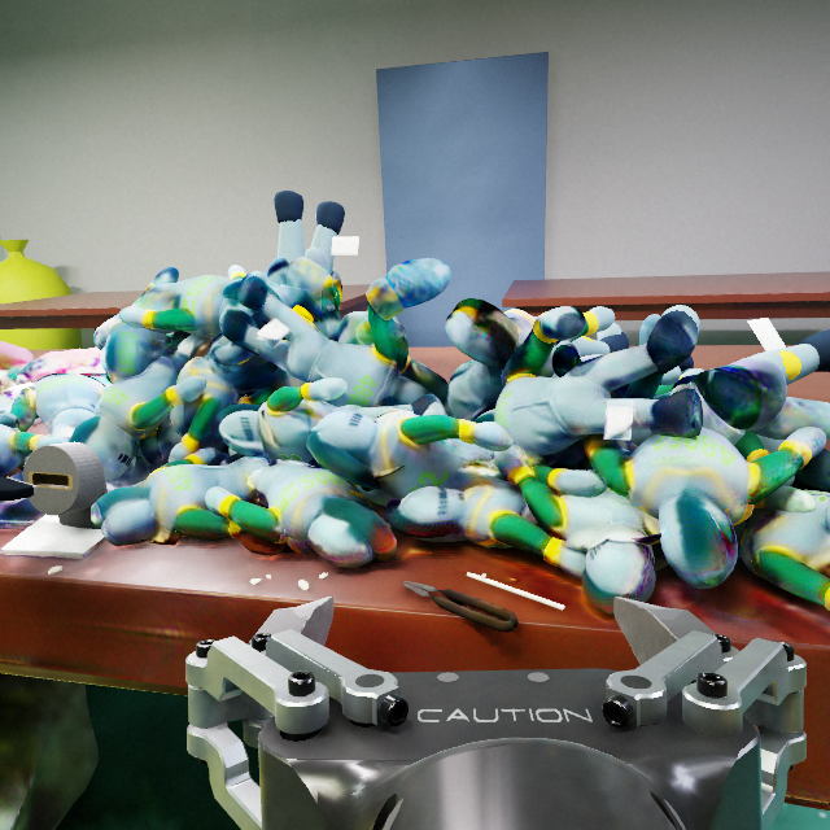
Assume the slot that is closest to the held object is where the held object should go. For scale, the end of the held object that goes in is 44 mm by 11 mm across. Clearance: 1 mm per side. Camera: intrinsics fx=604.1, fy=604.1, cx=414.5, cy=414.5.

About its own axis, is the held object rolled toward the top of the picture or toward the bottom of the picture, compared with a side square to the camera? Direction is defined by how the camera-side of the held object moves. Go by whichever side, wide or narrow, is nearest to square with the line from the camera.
down
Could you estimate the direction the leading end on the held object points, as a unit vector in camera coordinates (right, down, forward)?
[0.34, -0.06, 0.94]
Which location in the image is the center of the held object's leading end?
(21, 485)
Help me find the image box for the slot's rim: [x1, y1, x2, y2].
[32, 472, 68, 488]
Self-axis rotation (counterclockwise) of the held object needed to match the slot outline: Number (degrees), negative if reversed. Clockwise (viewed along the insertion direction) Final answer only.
8
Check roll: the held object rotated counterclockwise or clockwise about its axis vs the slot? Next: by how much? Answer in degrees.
clockwise, 8°
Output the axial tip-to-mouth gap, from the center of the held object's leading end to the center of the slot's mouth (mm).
32 mm
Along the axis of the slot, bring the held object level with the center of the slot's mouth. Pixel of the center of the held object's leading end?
(50, 480)
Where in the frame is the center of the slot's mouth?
(50, 480)
